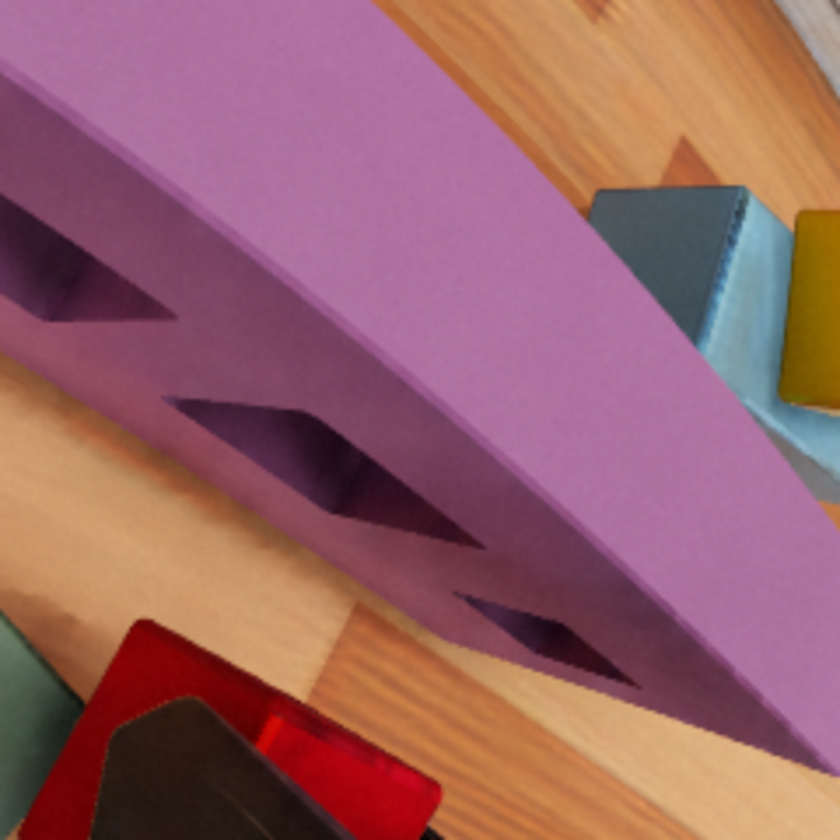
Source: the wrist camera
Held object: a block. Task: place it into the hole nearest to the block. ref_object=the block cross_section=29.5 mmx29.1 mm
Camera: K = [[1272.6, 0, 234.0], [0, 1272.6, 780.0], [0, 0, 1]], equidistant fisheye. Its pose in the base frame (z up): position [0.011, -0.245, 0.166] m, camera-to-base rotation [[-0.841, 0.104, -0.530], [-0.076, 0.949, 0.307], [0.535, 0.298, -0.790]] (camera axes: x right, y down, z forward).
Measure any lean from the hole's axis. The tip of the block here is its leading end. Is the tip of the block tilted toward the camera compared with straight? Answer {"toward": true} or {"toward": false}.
{"toward": true}
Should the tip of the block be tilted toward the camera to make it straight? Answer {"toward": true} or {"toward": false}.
{"toward": false}
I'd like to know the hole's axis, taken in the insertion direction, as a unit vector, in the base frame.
[-0.46, -0.89, 0.00]
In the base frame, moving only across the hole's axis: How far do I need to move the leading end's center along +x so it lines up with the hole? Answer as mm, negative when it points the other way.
3.4
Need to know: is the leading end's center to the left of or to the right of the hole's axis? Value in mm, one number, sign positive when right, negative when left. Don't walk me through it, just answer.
9.2
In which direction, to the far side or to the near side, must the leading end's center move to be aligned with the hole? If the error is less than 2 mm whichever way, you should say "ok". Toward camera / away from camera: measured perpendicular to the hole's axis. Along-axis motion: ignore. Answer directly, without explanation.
Far side
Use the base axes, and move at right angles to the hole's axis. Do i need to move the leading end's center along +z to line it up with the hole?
No
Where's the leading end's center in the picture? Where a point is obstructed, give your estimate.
[293, 698]
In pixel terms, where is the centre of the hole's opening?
[320, 469]
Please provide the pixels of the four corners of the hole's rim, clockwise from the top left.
[155, 395], [310, 411], [492, 552], [328, 513]
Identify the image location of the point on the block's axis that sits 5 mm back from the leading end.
[271, 737]
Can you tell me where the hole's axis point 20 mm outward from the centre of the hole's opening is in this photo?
[243, 619]
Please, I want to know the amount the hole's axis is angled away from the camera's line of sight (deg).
77 deg
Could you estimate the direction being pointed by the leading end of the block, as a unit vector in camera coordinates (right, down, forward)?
[0.49, -0.87, -0.09]
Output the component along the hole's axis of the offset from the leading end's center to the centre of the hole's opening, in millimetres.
25.9 mm
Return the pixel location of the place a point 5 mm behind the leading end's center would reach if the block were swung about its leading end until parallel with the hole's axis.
[273, 738]
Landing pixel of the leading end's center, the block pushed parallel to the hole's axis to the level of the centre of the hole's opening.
[396, 495]
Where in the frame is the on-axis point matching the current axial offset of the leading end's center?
[220, 664]
